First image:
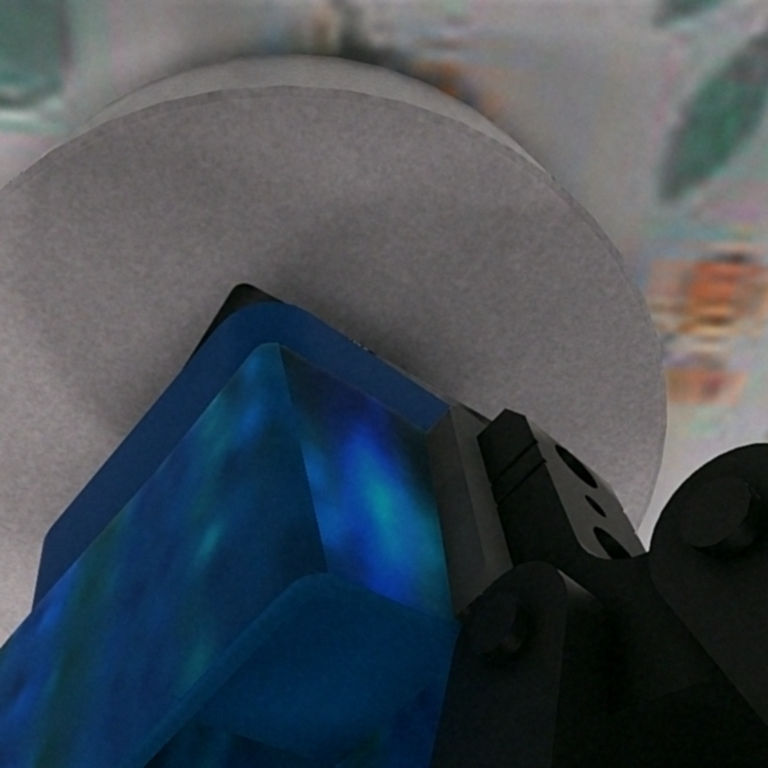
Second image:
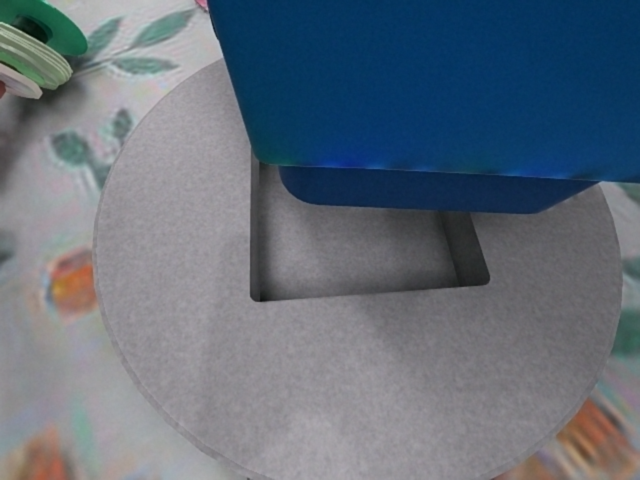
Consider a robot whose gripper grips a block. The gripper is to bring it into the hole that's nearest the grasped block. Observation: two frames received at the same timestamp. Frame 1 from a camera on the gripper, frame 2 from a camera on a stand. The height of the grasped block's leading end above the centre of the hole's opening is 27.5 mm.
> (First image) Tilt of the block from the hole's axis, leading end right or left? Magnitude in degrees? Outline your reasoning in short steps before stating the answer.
Leading end at (293, 511)
30 mm back along its center line: (323, 670)
If it were straight, that would be at (291, 658)
The difference has a component of 32.3 px right
At about 7.94 px/mm, that's 32.3 / 7.94 = 4.1 mm
Its back end leans asin(4.1 / 30) = 8° that way, so its leading end points left
Answer: left, 8°

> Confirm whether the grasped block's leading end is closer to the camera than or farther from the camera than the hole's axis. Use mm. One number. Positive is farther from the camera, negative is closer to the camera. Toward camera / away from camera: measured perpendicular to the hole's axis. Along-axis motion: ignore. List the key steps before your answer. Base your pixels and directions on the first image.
The first image: leading end at (293, 511), hole at (300, 479)
The second image: leading end at (415, 88), hole at (357, 189)
Let g be the gap along the axis, d the offset away from the first image's camera, and s the offset to the right in the first image
s ≈ -1.1 mm
In the first image it looks 5.0 mm out along the axis: 0.58 g + 0.82 d + 0.01 s = 5.0
In the second image it looks 24.6 mm out along the axis: 0.57 g - 0.63 d - 0.53 s = 24.6
Solving: g = 27.4 mm, d = -13.3 mm
Answer: -13.3

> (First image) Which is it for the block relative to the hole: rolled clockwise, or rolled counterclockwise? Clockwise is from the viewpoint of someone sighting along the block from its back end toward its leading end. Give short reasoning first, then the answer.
Across its leading end, its midline runs from (185, 624) to (417, 383)
Matched to the hole, that would run from (203, 629) to (400, 373)
So it's rolled about 7° clockwise
Answer: clockwise

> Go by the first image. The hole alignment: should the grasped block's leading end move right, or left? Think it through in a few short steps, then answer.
Leading end at (293, 511), hole at (300, 479)
Gap along the axis ≈ 27.5 mm
Pushed straight in, it lands at (295, 421)
Its miss has a component of 6.1 px left
Scale that way ≈ 5.27 px/mm
Offset = 6.1 / 5.27 = 1.2 mm
Answer: right

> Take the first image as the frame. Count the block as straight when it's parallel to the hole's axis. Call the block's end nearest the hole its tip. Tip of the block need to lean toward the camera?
No

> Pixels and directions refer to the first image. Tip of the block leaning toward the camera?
Yes
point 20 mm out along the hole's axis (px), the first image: (300, 546)
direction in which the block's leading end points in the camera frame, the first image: [-0.22, -0.55, 0.81]
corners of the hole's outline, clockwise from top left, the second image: (250, 115), (435, 107), (492, 284), (249, 303)
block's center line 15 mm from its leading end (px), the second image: (441, 27)
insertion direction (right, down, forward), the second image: [-0.02, 0.42, 0.91]
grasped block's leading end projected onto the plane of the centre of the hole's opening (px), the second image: (389, 165)
